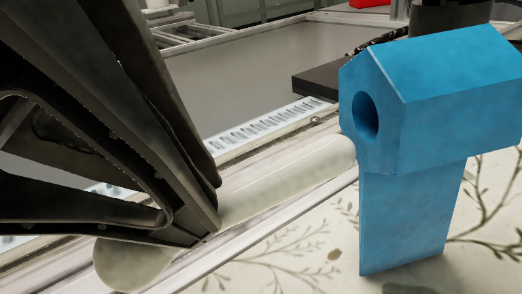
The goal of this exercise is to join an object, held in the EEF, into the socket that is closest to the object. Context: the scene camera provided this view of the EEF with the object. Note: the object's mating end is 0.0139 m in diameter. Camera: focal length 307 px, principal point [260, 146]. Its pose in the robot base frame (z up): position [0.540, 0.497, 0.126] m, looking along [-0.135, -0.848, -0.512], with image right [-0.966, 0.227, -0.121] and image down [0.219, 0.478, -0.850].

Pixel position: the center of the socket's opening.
[364, 116]
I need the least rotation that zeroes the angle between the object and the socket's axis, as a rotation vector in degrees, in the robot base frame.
[0, -21, 7]
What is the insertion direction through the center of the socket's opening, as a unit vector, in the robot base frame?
[-1.00, 0.00, 0.00]
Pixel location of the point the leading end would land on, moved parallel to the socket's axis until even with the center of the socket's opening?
[372, 140]
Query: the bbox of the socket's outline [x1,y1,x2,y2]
[351, 90, 378, 141]
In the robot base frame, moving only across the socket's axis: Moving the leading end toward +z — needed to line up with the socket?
Yes
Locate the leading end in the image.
[354, 144]
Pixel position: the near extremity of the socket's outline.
[377, 112]
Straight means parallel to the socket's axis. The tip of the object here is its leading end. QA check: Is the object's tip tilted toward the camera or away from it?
The tip is tilted 18° toward the camera.
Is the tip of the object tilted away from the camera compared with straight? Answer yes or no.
no
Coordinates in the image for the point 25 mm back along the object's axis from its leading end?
[285, 178]
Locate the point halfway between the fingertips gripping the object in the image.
[208, 208]
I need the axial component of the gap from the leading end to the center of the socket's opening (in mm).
6.4
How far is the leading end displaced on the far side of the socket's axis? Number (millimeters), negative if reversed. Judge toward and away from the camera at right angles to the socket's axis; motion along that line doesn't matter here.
-1.6
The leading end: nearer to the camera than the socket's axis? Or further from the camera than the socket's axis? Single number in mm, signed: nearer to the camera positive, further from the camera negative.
1.6
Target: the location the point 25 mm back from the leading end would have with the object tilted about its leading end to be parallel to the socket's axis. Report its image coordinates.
[280, 162]
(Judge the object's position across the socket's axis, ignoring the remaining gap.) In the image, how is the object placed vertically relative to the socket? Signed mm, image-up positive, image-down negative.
-8.3 mm
